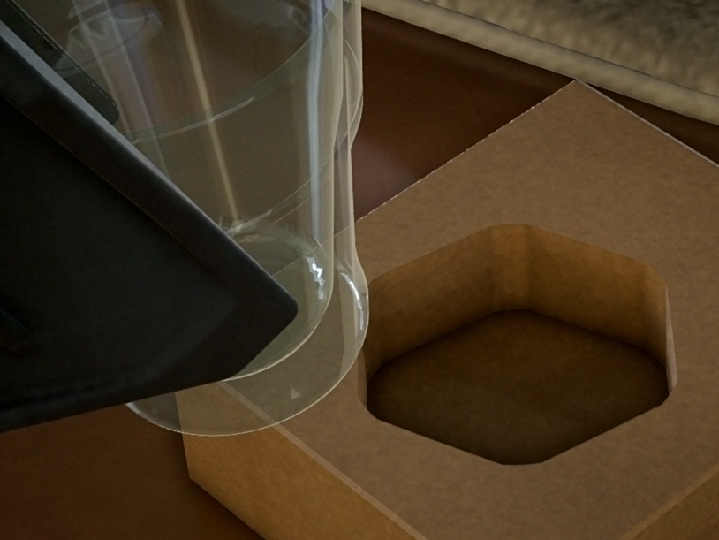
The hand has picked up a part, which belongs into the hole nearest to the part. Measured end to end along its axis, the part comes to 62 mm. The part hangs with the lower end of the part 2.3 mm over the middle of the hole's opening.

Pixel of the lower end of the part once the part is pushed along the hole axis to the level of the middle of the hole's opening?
(239, 351)

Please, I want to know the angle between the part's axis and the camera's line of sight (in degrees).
44°

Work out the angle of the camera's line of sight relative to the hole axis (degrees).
46°

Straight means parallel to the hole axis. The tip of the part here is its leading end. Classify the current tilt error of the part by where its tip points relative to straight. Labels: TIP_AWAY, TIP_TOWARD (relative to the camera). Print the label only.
TIP_AWAY

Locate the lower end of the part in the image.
(237, 338)

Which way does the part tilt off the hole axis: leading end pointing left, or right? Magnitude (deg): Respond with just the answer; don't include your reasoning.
right, 6°

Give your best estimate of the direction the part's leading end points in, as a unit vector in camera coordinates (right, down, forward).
[0.14, 0.67, 0.73]

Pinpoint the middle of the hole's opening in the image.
(514, 339)

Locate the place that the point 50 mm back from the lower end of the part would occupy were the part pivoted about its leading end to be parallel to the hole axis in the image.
(193, 41)

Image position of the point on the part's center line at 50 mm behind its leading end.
(153, 60)

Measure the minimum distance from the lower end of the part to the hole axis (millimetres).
37 mm
